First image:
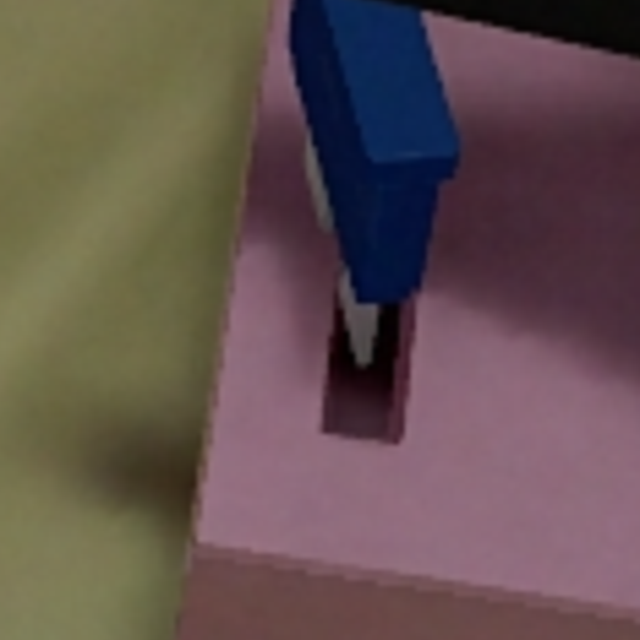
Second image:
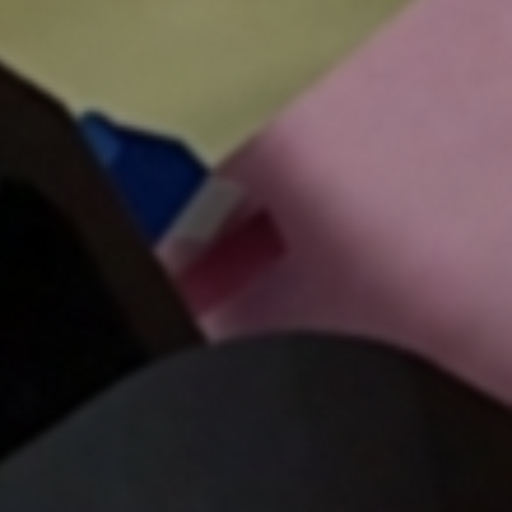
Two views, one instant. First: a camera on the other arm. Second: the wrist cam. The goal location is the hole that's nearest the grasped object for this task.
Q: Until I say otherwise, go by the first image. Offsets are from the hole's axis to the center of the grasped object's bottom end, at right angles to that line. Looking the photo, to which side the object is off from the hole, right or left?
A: Left
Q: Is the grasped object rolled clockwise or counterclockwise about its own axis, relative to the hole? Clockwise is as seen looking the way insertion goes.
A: Counterclockwise
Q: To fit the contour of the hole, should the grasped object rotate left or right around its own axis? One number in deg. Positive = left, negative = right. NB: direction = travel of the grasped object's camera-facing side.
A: 17
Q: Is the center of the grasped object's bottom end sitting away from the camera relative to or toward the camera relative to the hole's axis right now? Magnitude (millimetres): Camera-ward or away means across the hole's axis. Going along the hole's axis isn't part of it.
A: Away, 1.7 mm
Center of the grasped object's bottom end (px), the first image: [336, 262]
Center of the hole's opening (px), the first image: [377, 297]
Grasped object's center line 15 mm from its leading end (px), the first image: [367, 59]
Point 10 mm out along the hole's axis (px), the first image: [404, 165]
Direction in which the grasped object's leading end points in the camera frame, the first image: [0.02, 0.61, 0.79]
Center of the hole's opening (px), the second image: [184, 299]
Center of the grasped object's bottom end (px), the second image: [189, 260]
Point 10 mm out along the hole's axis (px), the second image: [98, 288]
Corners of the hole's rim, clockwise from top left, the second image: [84, 343], [265, 205], [289, 251], [104, 388]
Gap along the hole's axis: 0.1 mm
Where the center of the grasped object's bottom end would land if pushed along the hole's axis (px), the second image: [189, 260]
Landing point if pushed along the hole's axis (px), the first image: [335, 263]
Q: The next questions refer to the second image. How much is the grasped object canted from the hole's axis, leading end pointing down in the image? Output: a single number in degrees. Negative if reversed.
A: 1
